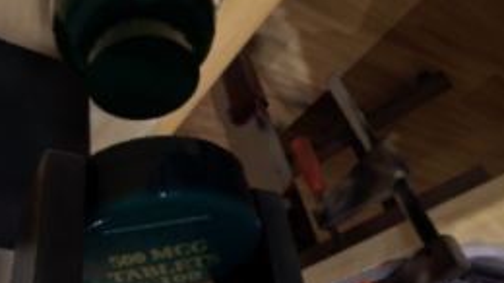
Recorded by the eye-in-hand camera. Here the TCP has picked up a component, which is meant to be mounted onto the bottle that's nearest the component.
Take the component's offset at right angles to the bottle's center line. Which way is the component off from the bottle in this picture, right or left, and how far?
Left, 1.1 mm
